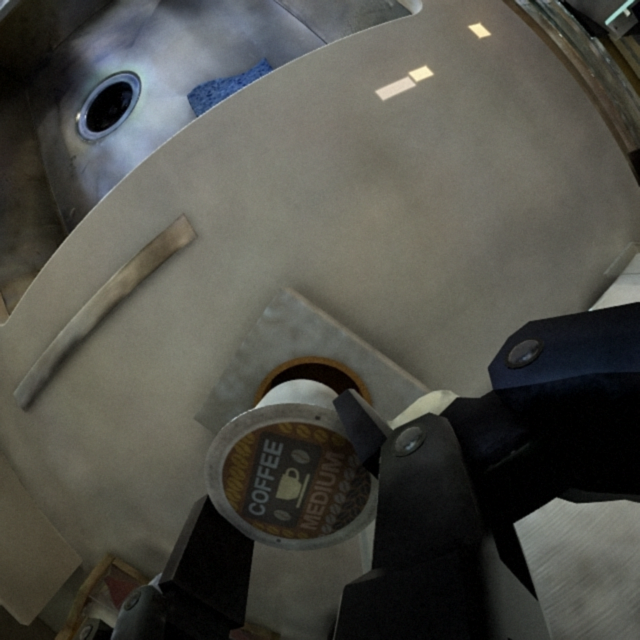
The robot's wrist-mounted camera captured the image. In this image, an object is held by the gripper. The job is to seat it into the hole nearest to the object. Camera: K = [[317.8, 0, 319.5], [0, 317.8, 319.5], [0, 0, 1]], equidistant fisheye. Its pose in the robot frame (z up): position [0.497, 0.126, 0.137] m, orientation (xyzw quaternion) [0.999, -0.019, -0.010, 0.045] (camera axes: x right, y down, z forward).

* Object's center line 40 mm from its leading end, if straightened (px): (292, 477)

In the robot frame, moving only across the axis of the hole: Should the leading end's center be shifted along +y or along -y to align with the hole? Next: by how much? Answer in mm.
+y, 2 mm
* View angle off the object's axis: 24 degrees

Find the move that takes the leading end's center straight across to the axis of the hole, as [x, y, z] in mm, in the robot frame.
[3.9, 2.0, 0.0]
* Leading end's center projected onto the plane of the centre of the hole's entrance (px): (303, 419)
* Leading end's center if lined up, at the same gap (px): (312, 417)
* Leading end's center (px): (302, 422)

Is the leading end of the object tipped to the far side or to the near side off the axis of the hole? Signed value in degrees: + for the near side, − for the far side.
0
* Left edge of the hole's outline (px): (259, 406)
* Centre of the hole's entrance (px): (312, 414)
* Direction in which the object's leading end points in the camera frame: [-0.01, -0.10, 0.99]
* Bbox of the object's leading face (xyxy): [256, 378, 348, 461]

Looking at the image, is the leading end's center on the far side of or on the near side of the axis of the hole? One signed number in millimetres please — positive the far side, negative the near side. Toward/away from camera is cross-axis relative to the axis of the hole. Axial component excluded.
3
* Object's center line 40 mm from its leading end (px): (296, 479)
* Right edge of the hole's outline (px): (365, 421)

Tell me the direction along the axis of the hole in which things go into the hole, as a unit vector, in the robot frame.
[0.00, 0.00, -1.00]
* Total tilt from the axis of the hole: 2 degrees
